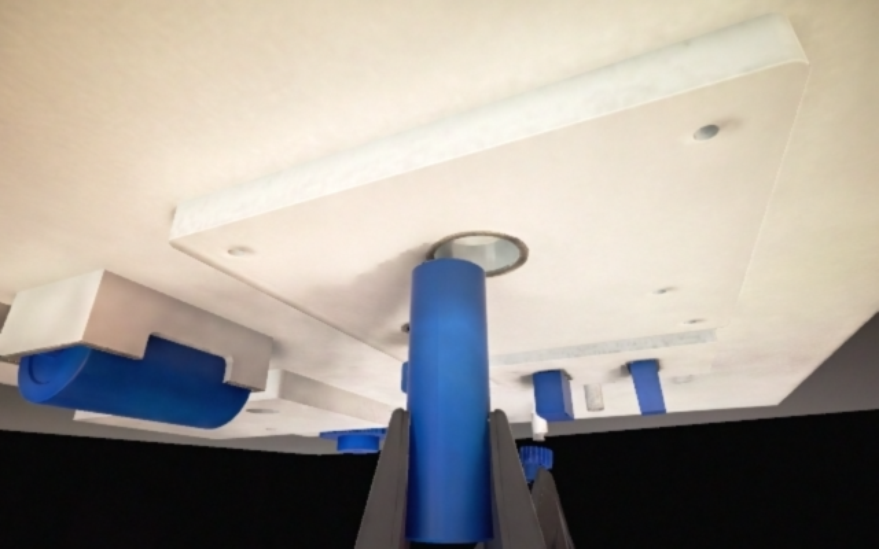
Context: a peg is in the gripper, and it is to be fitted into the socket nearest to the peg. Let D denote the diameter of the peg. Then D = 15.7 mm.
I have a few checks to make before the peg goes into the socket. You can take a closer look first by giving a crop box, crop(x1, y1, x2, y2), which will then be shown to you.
crop(180, 69, 660, 549)
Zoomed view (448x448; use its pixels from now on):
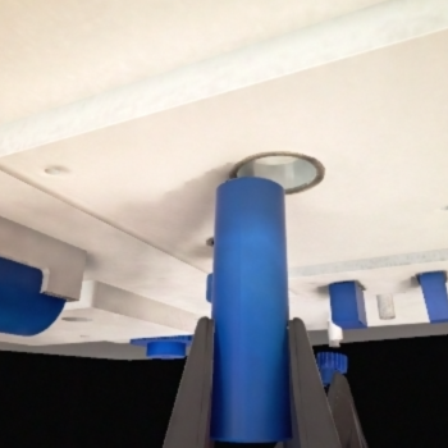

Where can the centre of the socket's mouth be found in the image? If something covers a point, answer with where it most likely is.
(276, 175)

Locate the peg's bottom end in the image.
(250, 191)

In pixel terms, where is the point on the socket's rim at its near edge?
(277, 155)

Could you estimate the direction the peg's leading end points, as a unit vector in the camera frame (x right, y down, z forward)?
[0.01, -0.91, 0.42]

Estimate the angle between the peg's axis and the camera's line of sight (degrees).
65.3

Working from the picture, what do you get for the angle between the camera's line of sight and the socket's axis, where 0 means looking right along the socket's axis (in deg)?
62.8

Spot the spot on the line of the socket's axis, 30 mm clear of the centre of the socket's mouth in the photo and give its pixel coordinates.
(281, 305)

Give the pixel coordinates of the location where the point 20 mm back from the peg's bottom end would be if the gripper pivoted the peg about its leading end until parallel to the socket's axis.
(250, 278)

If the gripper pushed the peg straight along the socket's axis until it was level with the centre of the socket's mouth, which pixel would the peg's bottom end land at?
(249, 172)

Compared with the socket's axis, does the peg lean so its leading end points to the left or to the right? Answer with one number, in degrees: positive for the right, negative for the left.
0.4

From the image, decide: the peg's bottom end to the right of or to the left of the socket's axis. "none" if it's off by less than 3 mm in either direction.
Left

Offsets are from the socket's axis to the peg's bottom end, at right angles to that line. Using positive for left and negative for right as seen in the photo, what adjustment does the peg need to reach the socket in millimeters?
-6.2 mm
